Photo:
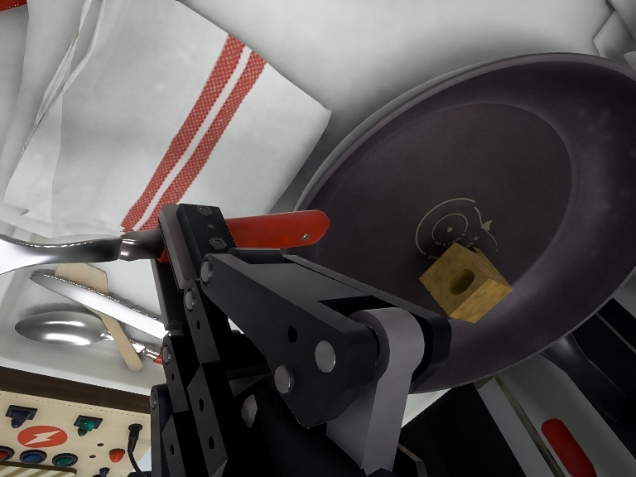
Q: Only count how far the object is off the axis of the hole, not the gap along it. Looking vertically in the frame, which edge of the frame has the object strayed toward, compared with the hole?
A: The top edge
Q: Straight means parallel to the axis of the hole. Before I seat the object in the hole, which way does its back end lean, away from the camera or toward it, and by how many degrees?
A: Toward the camera, by 8 degrees.
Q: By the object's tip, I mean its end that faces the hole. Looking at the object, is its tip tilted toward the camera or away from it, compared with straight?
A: away
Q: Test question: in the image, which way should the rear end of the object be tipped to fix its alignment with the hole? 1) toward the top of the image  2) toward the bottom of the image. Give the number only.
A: 1
